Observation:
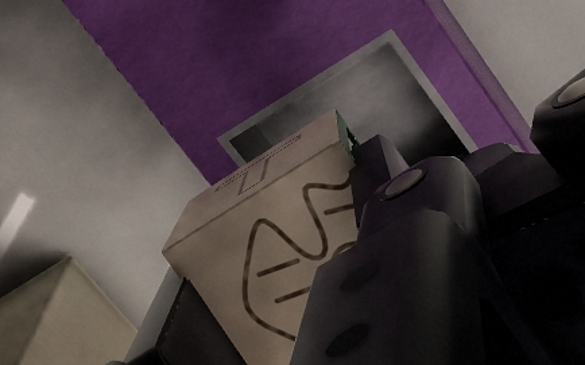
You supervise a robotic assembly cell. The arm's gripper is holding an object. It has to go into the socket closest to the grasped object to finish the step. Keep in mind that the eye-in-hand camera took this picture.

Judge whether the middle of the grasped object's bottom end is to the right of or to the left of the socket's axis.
Left

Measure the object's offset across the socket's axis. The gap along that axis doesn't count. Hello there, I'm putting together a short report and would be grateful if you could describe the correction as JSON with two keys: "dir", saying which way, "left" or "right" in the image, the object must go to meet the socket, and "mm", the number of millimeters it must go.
{"dir": "right", "mm": 8.5}

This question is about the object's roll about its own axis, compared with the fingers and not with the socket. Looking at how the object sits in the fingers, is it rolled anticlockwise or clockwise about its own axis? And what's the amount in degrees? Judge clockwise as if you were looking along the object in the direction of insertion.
1° clockwise

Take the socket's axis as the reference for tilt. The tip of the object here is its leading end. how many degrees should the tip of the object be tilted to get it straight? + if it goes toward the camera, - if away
+14°

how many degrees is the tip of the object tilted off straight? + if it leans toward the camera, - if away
-14°

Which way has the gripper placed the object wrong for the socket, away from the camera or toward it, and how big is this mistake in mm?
Away from the camera, 3.0 mm.

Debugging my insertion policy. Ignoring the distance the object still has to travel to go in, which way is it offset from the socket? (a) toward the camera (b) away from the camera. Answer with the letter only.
b
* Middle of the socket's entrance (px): [359, 162]
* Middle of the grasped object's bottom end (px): [308, 223]
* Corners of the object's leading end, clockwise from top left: [189, 200], [336, 106], [431, 248], [282, 336]
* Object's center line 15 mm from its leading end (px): [306, 251]
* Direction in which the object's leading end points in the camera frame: [0.14, -0.15, 0.98]
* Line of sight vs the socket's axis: 27°
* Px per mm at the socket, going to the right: 5.5
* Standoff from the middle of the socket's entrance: 18.0 mm
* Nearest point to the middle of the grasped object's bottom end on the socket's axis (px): [360, 211]
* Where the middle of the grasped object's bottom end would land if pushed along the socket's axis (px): [312, 174]
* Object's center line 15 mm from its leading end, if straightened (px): [304, 273]
